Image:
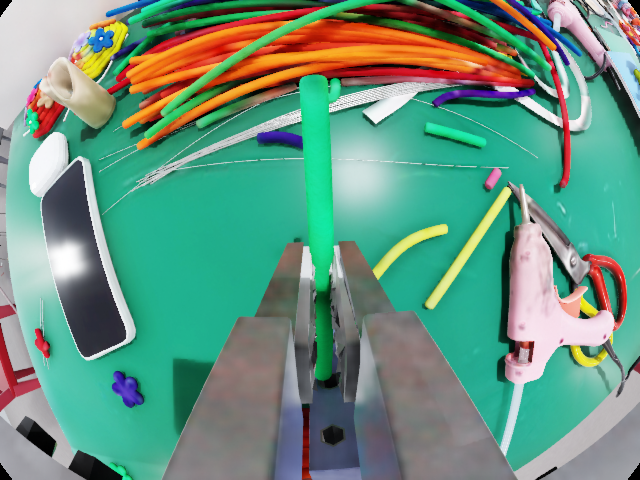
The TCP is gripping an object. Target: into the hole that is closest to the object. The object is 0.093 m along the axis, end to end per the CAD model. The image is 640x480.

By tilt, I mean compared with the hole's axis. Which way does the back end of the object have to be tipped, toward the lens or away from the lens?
Away from the lens
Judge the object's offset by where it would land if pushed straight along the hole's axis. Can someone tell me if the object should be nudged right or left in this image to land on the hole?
It should be nudged right.
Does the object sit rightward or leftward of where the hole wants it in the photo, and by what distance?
Leftward, 2.0 mm
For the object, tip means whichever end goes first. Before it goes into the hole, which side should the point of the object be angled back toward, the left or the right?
It should be angled back toward the right.
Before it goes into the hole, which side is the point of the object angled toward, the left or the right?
It's angled toward the left.
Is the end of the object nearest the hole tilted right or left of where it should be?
left
